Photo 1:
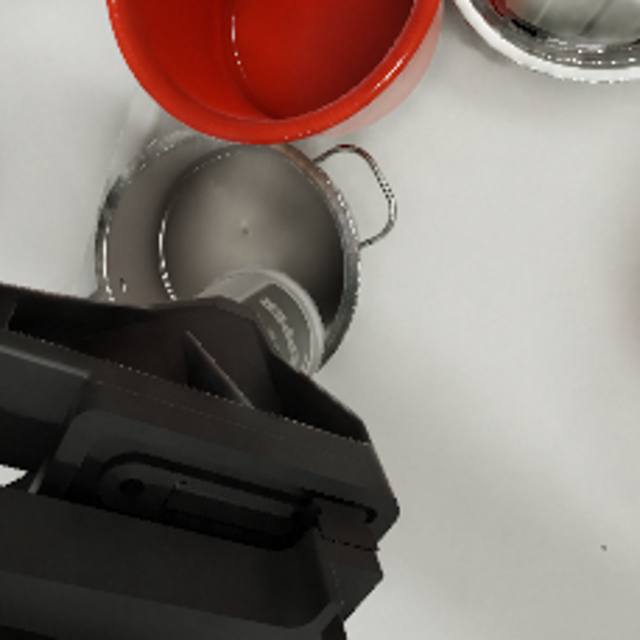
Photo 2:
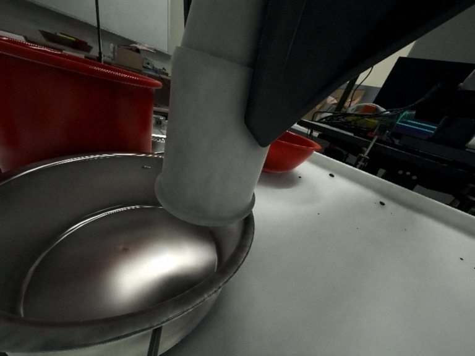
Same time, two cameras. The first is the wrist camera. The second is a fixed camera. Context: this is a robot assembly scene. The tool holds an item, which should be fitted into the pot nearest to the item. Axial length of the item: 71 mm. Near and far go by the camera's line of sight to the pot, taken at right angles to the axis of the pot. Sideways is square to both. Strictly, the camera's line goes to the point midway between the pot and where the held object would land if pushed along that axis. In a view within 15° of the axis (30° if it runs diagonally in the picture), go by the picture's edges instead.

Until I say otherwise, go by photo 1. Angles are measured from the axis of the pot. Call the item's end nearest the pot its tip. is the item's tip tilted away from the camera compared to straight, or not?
no

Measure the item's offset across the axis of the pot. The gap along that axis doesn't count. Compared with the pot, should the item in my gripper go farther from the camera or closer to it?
It should go farther from the camera.

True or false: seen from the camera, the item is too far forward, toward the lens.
True

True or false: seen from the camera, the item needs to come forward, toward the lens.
False

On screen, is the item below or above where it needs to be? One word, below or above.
below

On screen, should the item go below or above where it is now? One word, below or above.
above

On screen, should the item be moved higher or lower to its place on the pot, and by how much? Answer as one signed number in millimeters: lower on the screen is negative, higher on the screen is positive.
+26.1 mm
